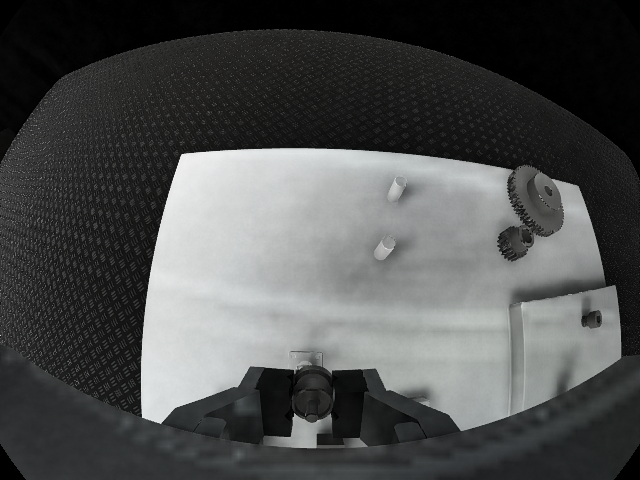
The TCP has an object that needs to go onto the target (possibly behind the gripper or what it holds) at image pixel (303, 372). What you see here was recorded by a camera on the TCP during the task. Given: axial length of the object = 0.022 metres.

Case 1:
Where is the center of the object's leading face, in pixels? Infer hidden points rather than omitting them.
(313, 382)
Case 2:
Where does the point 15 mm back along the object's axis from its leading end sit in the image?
(312, 405)
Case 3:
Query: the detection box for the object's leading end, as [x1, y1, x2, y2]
[292, 364, 333, 398]
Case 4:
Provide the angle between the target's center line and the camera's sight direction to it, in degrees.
9
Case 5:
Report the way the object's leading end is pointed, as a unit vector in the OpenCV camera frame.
[0.00, 0.02, 1.00]
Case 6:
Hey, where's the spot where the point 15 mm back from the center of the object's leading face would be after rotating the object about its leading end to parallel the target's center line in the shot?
(312, 390)
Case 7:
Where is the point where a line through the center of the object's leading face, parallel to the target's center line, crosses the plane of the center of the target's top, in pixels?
(313, 371)
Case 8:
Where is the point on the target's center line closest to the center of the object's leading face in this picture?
(300, 382)
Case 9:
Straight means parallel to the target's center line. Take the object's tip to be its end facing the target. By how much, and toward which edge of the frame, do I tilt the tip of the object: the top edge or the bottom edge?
20° toward the bottom edge
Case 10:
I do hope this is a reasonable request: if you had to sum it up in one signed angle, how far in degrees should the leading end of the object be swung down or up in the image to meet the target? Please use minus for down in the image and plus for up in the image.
-20°
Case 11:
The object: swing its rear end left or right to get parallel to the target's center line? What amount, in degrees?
1 deg right
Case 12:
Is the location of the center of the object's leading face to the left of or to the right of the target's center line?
right
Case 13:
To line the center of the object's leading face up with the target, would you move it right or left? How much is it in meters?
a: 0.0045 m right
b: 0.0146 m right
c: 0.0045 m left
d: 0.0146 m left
c
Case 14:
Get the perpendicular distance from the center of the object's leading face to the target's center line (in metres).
0.0045
